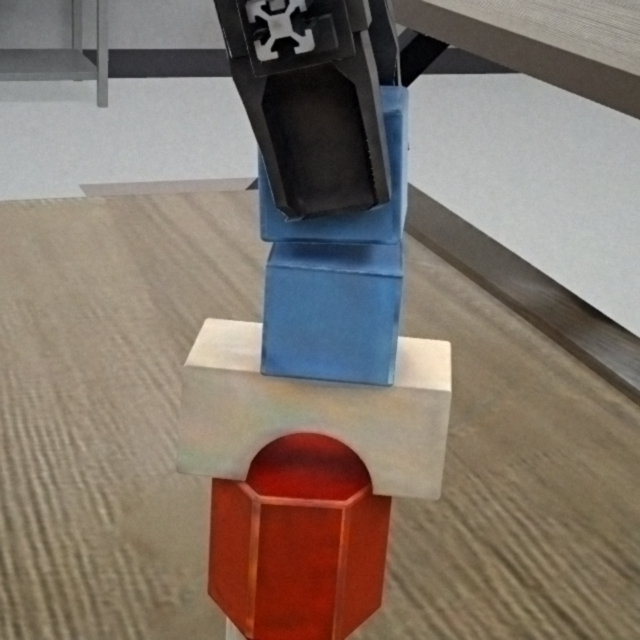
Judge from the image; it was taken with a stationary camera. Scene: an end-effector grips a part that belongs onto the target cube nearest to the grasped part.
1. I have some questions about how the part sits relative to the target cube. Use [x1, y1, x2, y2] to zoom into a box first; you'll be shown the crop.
[220, 130, 460, 370]
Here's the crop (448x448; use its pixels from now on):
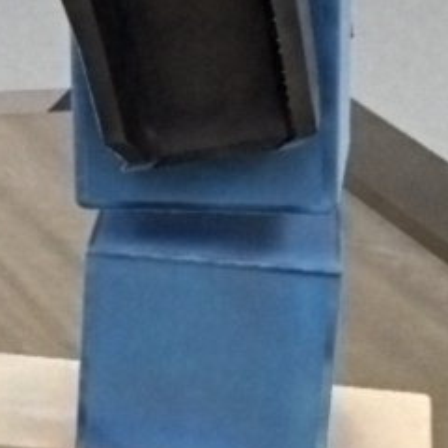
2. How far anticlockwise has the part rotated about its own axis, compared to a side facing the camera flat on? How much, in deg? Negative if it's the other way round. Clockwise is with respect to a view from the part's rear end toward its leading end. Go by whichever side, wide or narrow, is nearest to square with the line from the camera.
-6
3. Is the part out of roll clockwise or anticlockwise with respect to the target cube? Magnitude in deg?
3° clockwise
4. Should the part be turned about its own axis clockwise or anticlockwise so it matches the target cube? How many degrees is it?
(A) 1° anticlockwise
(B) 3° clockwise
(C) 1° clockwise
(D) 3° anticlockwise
D
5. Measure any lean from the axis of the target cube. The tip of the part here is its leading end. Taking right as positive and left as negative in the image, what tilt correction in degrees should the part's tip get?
-4°
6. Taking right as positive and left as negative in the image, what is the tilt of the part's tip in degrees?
4°
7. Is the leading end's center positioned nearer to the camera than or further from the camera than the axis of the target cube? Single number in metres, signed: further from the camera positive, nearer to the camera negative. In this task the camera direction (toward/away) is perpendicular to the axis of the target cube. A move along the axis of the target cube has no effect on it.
0.0006
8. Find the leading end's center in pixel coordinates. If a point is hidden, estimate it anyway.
(216, 179)
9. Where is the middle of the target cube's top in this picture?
(220, 219)
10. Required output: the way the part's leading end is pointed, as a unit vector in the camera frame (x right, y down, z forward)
[0.01, 0.93, 0.36]
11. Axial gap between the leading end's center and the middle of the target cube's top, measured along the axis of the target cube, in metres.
0.0048 m
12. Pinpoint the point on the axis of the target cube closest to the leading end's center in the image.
(223, 181)
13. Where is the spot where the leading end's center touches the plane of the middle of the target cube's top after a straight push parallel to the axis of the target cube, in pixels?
(213, 217)
